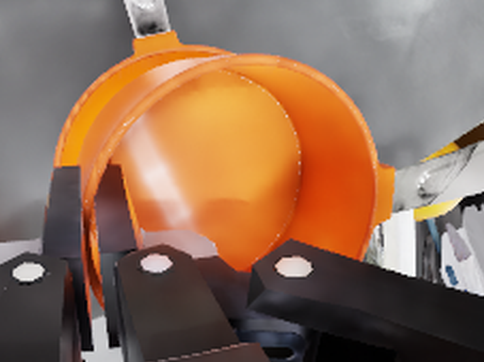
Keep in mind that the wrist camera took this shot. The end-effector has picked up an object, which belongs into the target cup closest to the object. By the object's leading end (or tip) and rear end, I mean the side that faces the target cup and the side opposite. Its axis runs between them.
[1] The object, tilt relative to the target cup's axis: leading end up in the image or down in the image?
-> up
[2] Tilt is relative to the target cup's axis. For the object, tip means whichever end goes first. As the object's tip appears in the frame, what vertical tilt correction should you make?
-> Tip tilted down
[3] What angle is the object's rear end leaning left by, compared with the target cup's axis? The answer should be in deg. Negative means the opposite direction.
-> -9.7
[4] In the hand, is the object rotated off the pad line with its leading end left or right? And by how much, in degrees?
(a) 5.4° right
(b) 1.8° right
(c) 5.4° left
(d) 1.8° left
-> c
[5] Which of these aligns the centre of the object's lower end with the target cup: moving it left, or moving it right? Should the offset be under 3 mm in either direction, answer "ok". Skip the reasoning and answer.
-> ok
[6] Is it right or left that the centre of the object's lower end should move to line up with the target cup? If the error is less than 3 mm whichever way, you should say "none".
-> none
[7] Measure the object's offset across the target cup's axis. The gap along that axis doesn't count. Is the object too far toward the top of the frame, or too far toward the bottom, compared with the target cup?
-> Too far toward the bottom
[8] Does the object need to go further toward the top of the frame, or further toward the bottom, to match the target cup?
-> Further toward the top
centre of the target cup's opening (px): x=192, y=178
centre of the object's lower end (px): x=198, y=183
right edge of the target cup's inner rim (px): x=315, y=175
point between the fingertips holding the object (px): x=89, y=206
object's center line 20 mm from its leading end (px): x=226, y=204
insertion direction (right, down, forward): [-0.12, 0.18, 0.98]
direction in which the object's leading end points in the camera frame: [-0.28, -0.09, 0.96]
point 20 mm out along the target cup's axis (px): x=204, y=178
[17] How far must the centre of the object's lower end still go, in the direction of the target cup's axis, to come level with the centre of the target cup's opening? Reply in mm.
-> Unclear from nearly end-on: probably 15 to 31 mm. A look from the side would help.
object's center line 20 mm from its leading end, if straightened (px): x=213, y=183
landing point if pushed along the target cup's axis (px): x=189, y=182
